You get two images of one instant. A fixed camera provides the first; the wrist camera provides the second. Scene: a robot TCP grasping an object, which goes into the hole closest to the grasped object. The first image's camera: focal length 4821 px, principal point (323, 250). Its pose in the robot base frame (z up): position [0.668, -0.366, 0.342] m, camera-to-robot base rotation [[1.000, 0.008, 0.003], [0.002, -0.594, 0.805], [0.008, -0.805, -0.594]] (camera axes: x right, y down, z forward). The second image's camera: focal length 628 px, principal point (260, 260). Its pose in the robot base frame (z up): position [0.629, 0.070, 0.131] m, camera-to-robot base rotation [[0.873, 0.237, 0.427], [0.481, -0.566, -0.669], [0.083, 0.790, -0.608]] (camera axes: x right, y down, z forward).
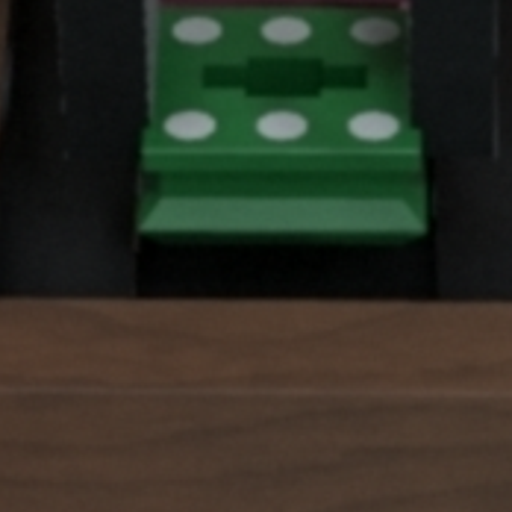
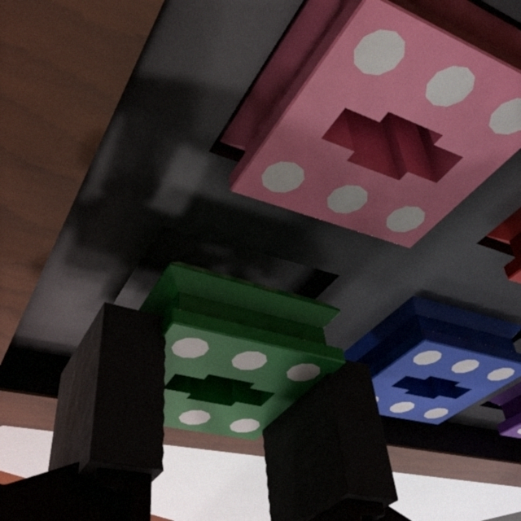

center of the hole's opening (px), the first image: (286, 219)
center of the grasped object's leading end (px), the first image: (285, 177)
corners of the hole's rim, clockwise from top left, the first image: (139, 131), (434, 133), (439, 311), (129, 309)
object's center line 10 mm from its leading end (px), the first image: (284, 86)
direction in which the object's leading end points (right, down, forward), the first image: [0.01, 0.83, 0.56]
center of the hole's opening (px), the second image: (213, 304)
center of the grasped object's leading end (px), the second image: (216, 324)
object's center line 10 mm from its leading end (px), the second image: (220, 384)
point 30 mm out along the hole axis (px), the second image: (222, 505)
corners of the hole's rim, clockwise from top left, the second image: (161, 225), (341, 275), (251, 362), (94, 332)
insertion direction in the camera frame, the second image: [-0.08, -0.79, 0.61]
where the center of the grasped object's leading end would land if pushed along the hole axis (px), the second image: (215, 301)
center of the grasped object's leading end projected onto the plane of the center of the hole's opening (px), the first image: (285, 213)
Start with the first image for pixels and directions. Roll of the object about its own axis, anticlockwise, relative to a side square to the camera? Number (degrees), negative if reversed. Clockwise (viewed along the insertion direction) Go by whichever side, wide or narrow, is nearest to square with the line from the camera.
-2
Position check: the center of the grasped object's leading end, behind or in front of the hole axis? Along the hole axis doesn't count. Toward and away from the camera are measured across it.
behind
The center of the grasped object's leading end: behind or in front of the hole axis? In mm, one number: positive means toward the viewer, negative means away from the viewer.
-0.9
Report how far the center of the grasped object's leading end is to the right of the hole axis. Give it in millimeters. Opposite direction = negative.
-0.1
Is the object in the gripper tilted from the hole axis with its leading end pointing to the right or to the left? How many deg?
right, 1°
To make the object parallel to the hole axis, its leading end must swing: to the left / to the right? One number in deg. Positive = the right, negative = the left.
-1
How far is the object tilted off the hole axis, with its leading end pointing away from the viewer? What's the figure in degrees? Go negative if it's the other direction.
-3
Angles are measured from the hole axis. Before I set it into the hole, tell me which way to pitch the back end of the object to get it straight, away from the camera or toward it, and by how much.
Toward the camera by 3°
